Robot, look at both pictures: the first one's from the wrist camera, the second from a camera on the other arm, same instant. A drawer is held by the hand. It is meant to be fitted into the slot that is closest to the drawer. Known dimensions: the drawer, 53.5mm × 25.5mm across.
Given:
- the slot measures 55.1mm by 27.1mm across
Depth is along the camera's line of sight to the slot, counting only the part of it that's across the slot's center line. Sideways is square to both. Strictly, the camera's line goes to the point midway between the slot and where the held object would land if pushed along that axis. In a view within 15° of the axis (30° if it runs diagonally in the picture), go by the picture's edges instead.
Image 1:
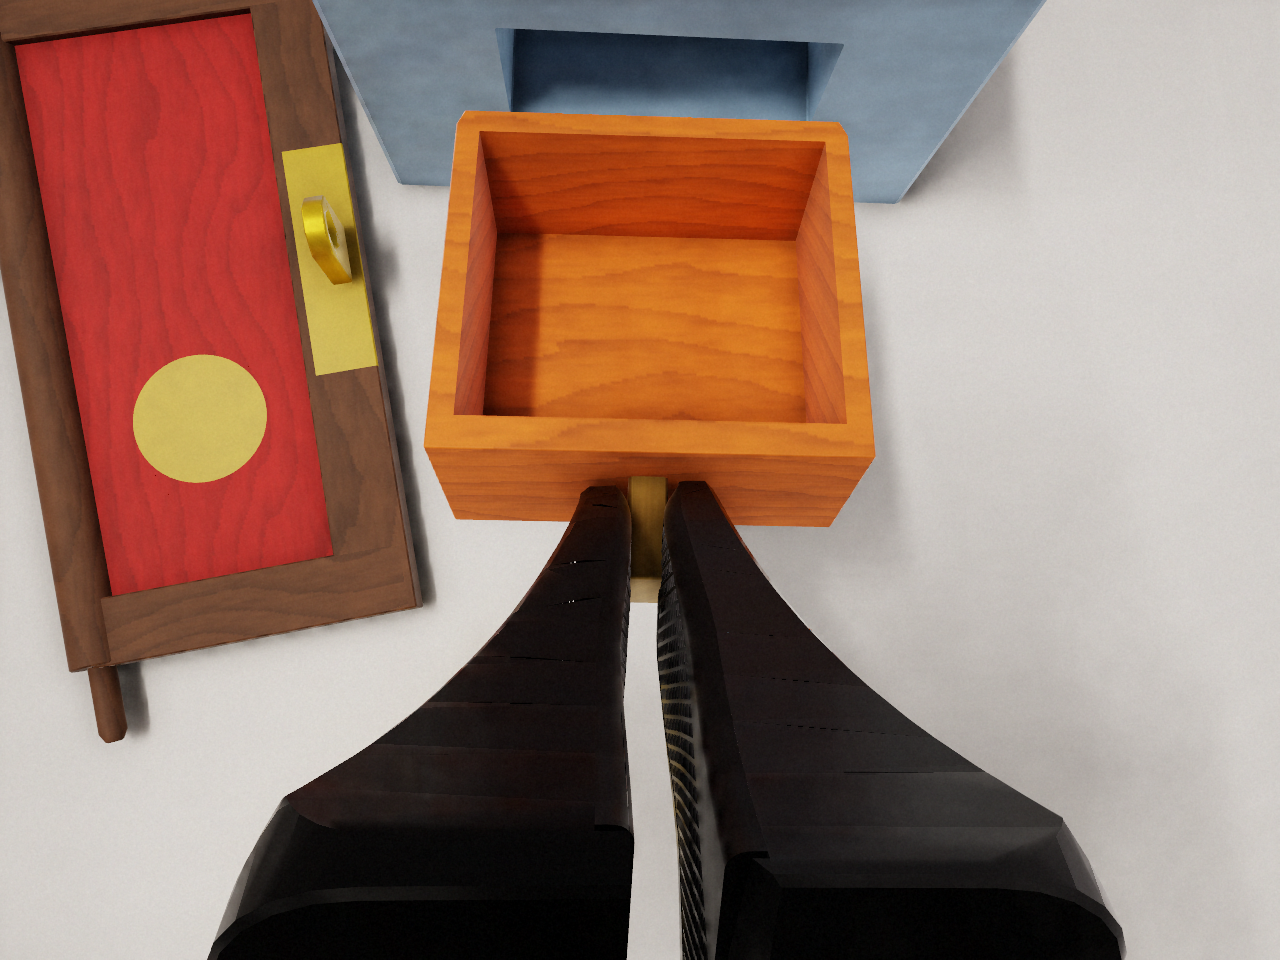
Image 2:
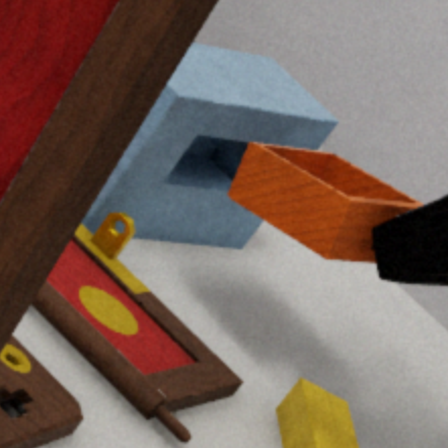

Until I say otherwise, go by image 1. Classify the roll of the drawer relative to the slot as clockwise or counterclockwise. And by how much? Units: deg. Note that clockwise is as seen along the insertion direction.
1 deg counterclockwise
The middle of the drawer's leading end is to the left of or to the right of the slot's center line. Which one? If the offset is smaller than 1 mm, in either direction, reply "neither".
Left
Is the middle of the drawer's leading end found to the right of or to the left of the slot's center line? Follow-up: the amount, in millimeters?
2.2 mm left
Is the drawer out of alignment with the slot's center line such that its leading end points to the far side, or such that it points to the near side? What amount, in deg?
14 deg to the far side
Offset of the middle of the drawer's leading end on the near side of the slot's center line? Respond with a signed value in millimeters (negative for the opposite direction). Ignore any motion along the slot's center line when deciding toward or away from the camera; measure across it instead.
17.4
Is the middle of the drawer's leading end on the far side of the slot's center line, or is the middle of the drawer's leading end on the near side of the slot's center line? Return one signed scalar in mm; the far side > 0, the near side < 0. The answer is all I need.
-17.4
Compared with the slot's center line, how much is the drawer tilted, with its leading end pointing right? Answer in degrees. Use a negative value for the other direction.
-1
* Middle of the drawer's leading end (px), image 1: [649, 172]
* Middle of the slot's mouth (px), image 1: [665, 82]
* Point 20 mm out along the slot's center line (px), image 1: [662, 193]
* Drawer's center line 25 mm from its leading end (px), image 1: [648, 317]
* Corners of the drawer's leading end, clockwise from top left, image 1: [461, 106], [843, 118], [808, 228], [482, 219]
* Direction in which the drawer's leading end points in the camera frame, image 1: [0.01, -0.93, 0.37]
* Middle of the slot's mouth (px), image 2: [221, 165]
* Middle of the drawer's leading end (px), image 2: [277, 172]
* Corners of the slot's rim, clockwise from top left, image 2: [197, 134], [279, 147], [244, 193], [162, 183]
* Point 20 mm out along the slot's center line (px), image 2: [251, 196]
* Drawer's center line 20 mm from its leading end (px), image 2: [316, 195]
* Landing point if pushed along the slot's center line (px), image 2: [239, 133]
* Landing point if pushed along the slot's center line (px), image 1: [653, 20]
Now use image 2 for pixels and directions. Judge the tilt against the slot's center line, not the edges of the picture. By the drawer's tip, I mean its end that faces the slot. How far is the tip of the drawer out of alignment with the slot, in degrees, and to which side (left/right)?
13 degrees, left
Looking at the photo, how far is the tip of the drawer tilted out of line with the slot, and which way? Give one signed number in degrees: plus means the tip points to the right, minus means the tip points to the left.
-13°
